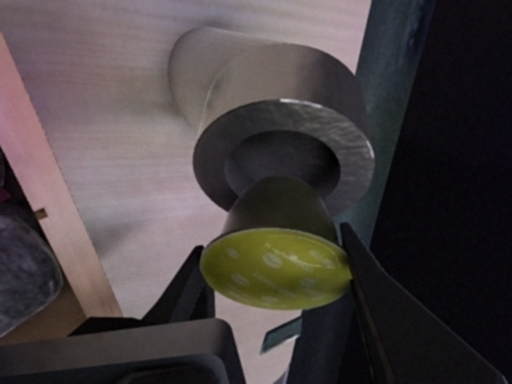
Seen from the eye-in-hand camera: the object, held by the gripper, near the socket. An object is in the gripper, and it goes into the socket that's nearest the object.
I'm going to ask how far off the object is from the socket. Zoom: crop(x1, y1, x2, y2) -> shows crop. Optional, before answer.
crop(140, 100, 420, 380)
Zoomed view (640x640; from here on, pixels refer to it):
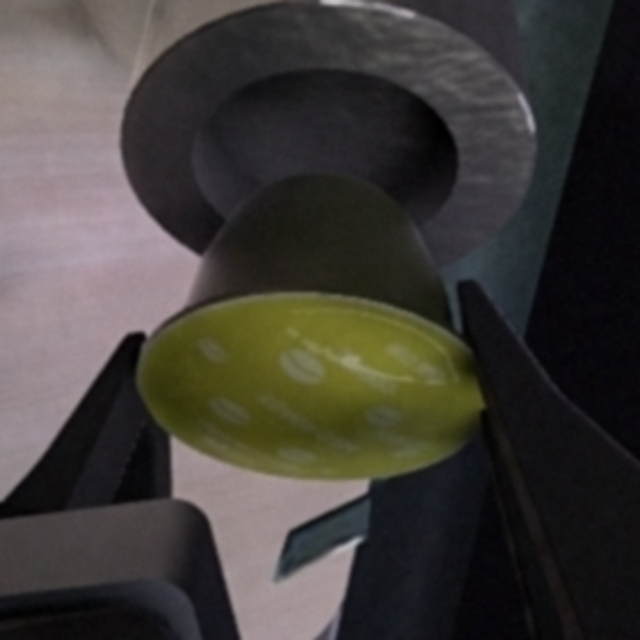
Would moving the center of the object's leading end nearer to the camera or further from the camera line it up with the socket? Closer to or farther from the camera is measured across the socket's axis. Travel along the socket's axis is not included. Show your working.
Leading end at (321, 225), socket at (324, 170)
Gap along the axis ≈ 5.1 mm
Pushed straight in, it lands at (322, 203)
Its miss has a component of 33.5 px further from the camera
Scale that way ≈ 3.85 px/mm
Offset = 33.5 / 3.85 = 8.7 mm
So: Nearer
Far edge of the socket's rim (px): (320, 252)
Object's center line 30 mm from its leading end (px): (313, 371)
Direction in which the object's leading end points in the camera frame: [0.08, -0.74, 0.66]
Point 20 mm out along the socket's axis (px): (320, 261)
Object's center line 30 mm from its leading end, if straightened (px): (315, 373)
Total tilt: 1°
